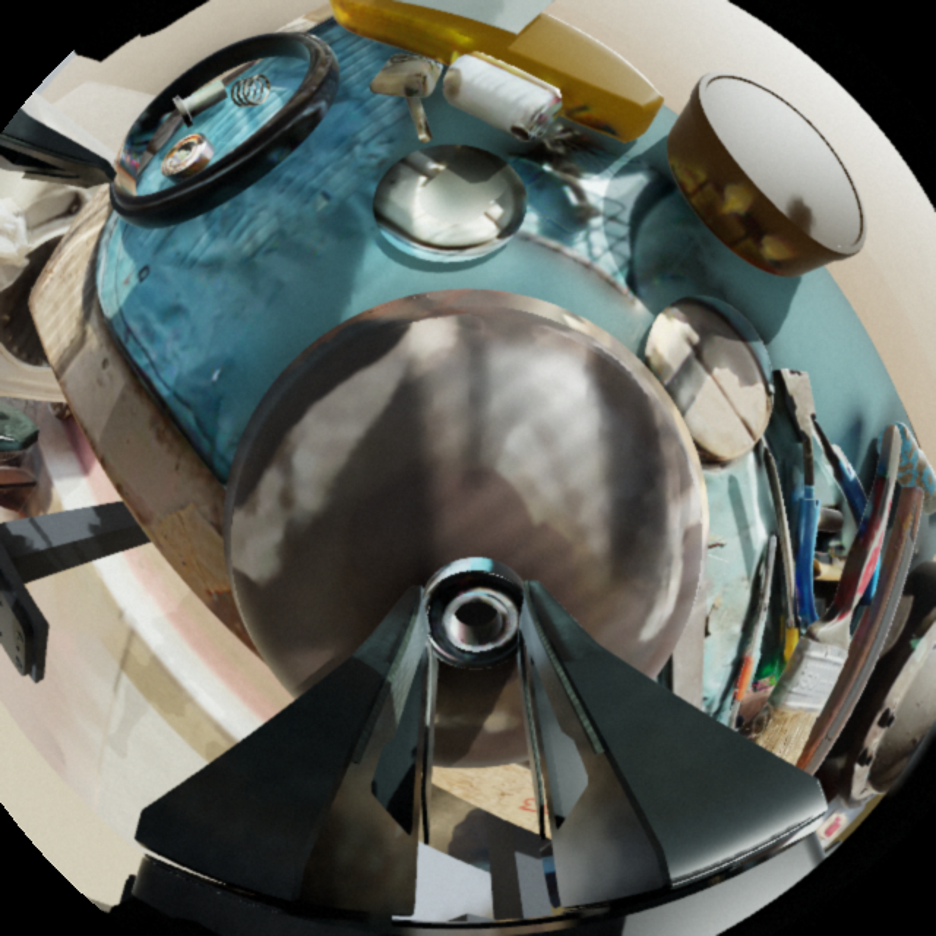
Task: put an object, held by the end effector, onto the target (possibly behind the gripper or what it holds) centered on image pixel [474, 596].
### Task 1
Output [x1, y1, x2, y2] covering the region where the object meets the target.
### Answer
[220, 390, 690, 860]
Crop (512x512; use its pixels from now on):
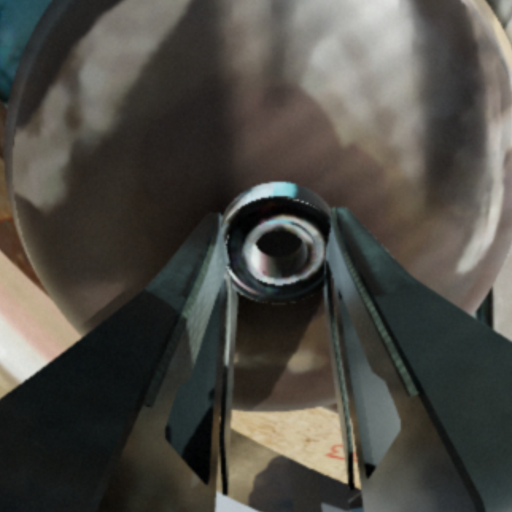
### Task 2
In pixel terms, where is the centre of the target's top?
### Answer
[276, 224]
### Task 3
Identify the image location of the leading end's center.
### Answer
[278, 235]
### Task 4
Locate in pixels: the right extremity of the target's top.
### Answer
[427, 207]
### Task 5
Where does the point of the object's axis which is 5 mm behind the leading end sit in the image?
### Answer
[278, 245]
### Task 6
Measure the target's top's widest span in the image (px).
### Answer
300 px
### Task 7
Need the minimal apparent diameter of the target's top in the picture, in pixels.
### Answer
280 px
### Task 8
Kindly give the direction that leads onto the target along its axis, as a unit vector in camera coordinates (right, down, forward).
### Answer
[-0.01, -0.05, 1.00]
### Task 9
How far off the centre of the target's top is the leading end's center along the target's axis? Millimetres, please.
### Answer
3.6 mm
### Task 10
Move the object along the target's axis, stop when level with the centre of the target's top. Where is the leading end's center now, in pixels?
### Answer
[277, 230]
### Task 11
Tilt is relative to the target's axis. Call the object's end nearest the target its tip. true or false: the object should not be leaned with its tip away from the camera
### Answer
false
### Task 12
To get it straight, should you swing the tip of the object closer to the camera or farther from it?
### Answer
farther
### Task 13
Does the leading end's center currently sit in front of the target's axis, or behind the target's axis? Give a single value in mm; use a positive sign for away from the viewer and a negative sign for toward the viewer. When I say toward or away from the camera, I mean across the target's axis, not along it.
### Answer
1.4
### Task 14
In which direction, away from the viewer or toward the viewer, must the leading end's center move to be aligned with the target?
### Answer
toward
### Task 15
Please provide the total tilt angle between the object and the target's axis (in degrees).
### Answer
5 deg
